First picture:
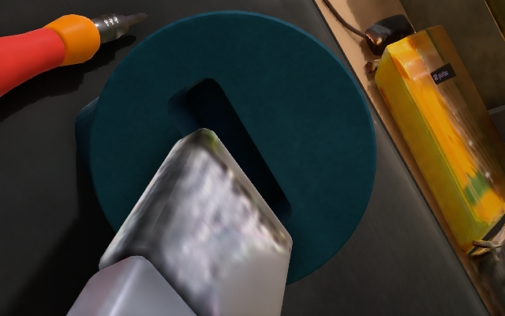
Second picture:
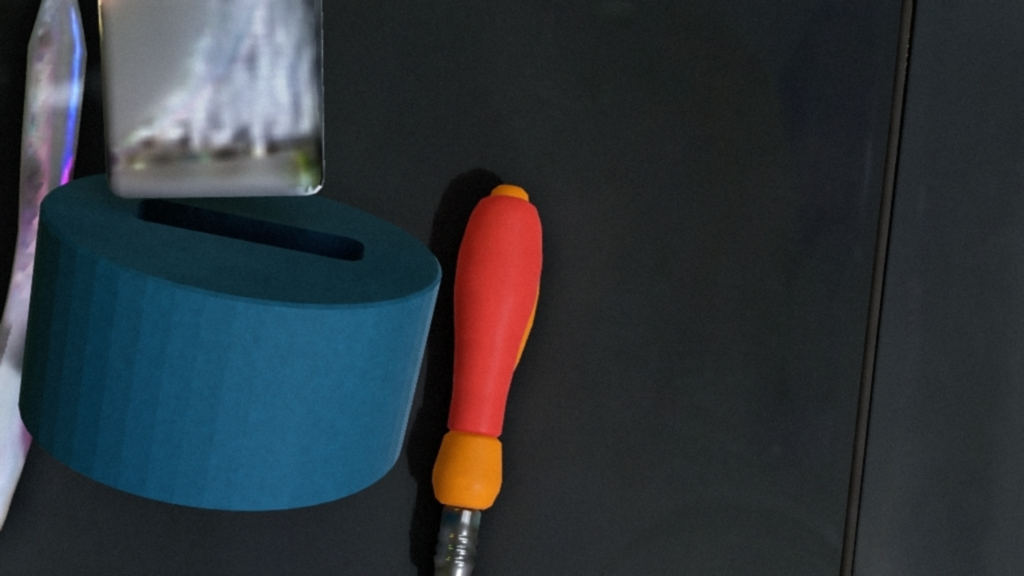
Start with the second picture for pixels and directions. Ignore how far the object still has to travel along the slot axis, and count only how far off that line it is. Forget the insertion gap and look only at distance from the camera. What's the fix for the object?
Move it toward the camera.
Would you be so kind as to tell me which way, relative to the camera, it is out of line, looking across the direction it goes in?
Away from the camera
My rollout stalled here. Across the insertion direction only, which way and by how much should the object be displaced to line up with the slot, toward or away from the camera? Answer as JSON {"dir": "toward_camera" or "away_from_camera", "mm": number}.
{"dir": "toward_camera", "mm": 2}
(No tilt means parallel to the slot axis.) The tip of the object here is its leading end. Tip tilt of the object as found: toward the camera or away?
As found, the tip is tilted 16° toward the camera.
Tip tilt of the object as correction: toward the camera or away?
As correction, the tip should be tilted 16° away from the camera.
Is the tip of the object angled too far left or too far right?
Too far right
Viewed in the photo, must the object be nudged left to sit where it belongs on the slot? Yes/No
No
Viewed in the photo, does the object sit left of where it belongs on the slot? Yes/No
Yes
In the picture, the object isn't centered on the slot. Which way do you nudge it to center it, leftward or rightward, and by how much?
Rightward, 7 mm
